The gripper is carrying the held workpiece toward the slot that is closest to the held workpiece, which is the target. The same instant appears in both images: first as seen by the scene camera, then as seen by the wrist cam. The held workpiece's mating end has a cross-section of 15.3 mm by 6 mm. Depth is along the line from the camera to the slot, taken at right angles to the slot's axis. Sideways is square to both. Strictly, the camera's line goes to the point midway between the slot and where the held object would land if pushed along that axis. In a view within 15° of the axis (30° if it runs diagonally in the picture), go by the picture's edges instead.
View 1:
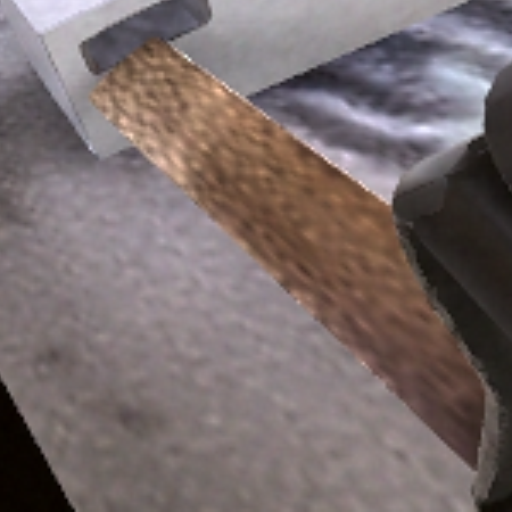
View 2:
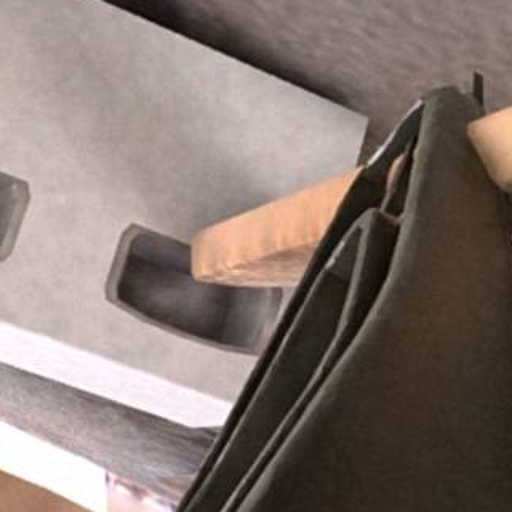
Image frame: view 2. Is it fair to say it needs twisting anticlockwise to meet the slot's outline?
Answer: No
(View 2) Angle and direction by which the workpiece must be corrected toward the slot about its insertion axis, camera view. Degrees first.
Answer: 17.5° clockwise
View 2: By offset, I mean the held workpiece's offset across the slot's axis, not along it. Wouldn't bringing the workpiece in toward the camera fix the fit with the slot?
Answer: Yes
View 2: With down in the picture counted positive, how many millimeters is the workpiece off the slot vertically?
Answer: -2 mm
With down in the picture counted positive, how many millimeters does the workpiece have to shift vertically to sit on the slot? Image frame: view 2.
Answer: 2 mm
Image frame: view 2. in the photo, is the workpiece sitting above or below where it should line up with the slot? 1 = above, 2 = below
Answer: 1
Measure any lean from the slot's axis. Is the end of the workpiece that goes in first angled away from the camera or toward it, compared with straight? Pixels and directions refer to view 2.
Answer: away
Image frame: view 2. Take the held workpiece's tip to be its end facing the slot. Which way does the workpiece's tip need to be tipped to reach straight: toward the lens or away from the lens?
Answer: Toward the lens, by 8.6°.
